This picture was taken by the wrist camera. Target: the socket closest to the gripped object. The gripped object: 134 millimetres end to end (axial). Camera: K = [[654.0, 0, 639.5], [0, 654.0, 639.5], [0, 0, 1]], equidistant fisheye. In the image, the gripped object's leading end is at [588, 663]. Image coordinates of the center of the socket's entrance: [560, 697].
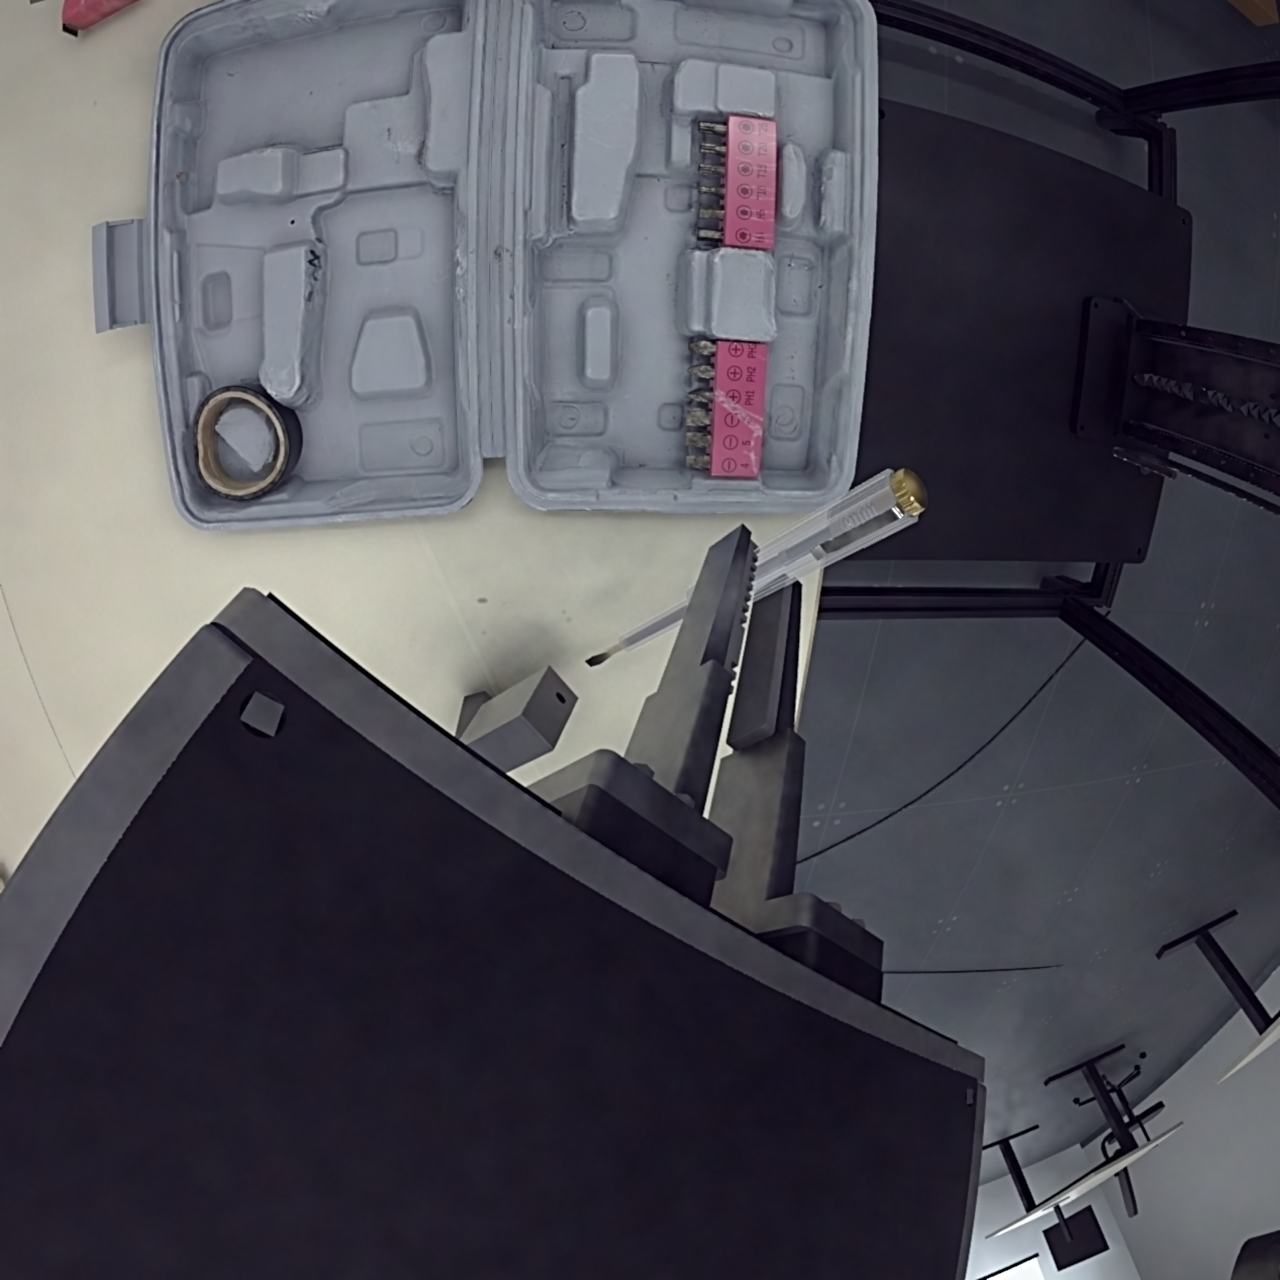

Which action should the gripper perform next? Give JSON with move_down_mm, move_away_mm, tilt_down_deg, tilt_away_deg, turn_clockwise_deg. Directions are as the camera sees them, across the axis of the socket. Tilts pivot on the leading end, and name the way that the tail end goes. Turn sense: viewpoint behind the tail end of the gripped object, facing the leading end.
{"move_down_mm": 5.9, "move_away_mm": -2.7, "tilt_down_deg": -1, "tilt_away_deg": 19, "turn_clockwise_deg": 0}
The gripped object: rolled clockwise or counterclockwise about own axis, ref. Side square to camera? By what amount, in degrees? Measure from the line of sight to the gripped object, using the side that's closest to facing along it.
Hard to tell from this view: somewhere between 6° counterclockwise and 40° counterclockwise. I'd look again from closer, or from another side.
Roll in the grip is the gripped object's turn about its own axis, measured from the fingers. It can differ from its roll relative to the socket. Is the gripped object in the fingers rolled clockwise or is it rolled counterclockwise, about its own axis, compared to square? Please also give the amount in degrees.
Hard to tell from this view: somewhere between 26° clockwise and 8° counterclockwise. I'd look again from closer, or from another side.
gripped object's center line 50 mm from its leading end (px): [678, 615]
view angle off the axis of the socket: 53°
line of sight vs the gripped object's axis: 38°
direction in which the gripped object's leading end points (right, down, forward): [-0.60, 0.32, 0.74]
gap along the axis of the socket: 15.8 mm
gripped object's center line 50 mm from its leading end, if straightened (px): [702, 598]
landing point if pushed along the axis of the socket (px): [556, 681]
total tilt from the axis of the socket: 20°
